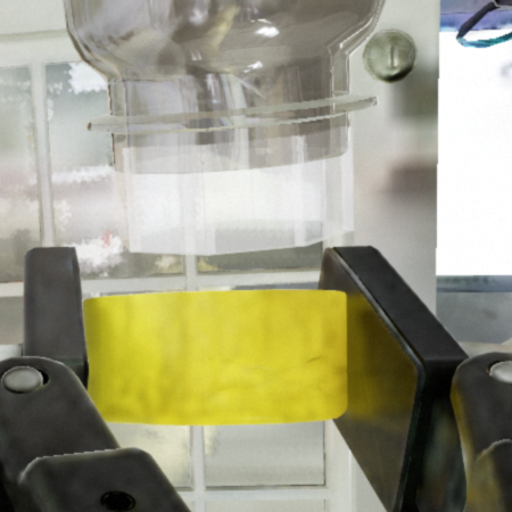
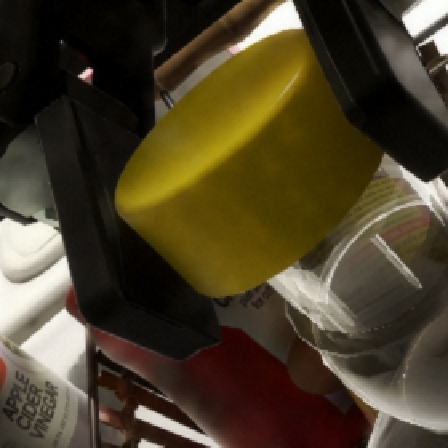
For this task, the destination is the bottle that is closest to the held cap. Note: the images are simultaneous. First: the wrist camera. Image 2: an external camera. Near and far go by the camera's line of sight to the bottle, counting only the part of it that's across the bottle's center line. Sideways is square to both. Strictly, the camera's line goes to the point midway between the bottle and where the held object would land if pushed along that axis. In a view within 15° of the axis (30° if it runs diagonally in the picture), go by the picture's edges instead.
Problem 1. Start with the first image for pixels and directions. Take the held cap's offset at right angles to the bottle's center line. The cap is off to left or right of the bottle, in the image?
Left

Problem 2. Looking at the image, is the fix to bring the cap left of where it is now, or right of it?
The fix is to bring it right.

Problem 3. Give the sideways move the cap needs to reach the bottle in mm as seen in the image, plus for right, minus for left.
+2.9 mm

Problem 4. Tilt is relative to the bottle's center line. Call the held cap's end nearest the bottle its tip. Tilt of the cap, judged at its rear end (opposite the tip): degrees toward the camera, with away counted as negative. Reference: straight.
14°

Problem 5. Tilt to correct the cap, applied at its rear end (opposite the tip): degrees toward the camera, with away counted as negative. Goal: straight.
-14°

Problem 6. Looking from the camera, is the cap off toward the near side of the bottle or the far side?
Far side

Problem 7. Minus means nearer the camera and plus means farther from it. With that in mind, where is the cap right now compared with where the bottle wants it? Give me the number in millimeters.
+6.8 mm
